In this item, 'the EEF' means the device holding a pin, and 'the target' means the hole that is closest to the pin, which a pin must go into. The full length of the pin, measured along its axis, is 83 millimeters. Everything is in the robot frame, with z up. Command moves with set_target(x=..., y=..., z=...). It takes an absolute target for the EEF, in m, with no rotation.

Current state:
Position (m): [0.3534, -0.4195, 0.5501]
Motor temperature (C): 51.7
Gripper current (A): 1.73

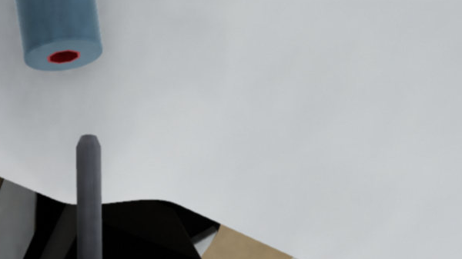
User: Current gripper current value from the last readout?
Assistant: 1.73 A
